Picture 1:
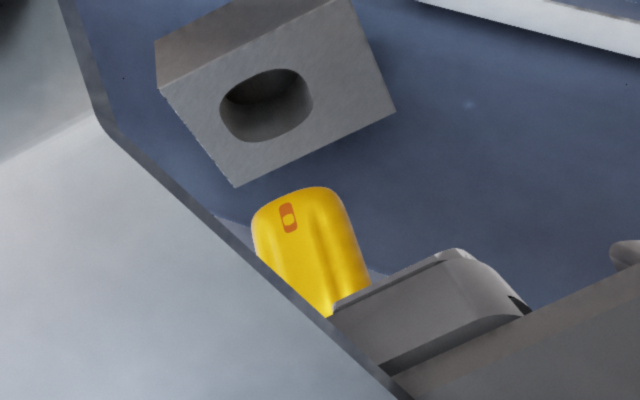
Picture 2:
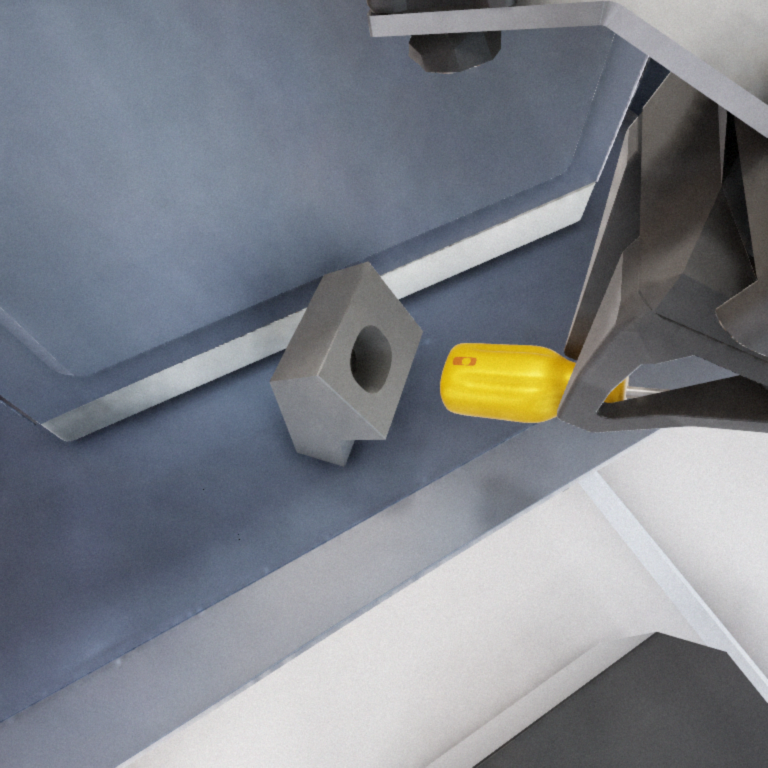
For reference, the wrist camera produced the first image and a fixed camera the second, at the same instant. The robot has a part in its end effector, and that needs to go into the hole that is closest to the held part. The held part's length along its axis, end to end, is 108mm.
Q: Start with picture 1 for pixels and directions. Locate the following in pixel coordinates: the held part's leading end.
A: (295, 208)

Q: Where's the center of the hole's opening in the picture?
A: (267, 107)

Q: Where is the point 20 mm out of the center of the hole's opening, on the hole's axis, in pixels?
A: (278, 147)

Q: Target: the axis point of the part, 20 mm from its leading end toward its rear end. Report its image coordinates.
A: (313, 268)

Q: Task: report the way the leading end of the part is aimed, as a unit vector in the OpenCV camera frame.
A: [-0.26, -0.81, 0.52]

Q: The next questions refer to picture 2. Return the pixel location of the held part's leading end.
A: (450, 377)

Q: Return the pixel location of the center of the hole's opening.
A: (372, 359)

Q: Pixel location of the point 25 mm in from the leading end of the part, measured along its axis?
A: (513, 382)

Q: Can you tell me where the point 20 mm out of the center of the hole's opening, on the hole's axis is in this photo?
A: (411, 353)

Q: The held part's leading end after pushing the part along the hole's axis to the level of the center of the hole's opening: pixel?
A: (387, 383)

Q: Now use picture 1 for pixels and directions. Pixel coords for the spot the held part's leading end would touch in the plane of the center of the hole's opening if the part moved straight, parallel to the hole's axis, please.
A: (277, 141)

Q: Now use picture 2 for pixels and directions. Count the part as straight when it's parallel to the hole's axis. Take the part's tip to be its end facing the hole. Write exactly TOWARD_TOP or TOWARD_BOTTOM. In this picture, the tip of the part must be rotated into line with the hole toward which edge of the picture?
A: TOWARD_BOTTOM

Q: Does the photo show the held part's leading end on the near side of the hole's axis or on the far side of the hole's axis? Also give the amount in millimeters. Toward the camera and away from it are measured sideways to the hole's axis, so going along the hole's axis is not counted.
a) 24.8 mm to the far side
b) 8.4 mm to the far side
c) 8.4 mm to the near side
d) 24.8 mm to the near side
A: b

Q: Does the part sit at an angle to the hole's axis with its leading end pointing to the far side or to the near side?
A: near side

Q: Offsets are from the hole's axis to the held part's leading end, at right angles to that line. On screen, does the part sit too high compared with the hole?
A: No

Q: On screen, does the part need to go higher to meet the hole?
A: Yes
